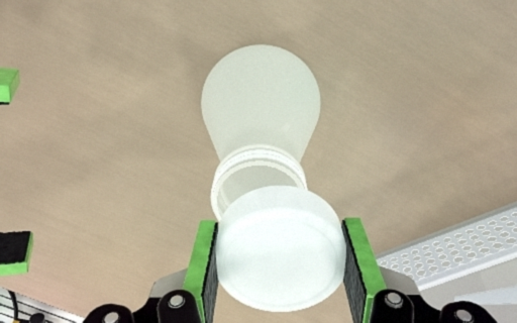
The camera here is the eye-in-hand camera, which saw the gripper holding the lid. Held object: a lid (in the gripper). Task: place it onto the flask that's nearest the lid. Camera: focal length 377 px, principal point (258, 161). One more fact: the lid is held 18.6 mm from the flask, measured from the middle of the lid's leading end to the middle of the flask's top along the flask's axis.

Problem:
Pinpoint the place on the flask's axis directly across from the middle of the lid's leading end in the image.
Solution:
(259, 226)
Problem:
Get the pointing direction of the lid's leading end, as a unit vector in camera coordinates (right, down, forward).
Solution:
[0.02, -0.46, 0.89]
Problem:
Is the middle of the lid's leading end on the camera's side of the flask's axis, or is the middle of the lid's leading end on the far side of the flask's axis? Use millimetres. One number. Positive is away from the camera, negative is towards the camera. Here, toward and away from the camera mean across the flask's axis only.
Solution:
5.7
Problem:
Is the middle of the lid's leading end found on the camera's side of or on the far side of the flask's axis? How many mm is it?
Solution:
far side, 5.7 mm
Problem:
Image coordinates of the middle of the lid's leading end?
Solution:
(279, 236)
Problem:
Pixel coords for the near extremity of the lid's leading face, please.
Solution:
(278, 183)
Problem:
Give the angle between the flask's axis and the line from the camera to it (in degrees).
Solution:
32 degrees
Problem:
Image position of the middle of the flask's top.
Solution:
(260, 203)
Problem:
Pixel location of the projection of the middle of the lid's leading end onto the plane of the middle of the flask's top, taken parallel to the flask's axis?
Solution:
(277, 213)
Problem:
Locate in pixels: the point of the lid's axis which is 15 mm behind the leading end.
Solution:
(280, 260)
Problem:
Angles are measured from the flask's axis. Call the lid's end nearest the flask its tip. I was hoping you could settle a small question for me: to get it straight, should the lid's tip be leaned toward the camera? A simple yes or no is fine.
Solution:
No
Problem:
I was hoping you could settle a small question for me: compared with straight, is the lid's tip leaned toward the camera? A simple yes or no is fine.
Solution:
Yes
